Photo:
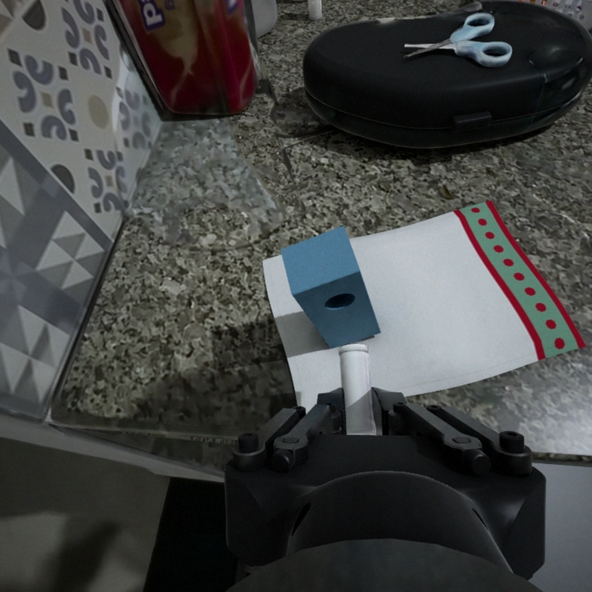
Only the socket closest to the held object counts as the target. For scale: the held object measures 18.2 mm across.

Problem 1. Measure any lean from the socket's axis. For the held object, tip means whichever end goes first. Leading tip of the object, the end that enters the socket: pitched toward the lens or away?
Toward the lens

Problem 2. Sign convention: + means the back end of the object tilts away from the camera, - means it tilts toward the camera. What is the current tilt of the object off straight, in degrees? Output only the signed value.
+3

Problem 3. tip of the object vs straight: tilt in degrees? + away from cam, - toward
-3°

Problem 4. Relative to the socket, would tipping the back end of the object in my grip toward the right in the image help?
Yes

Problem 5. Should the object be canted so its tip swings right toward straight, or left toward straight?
Left

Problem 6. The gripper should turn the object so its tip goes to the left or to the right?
So the tip goes to the left.

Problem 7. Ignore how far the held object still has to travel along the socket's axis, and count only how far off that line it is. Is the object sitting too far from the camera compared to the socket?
Yes

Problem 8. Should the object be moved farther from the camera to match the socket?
No
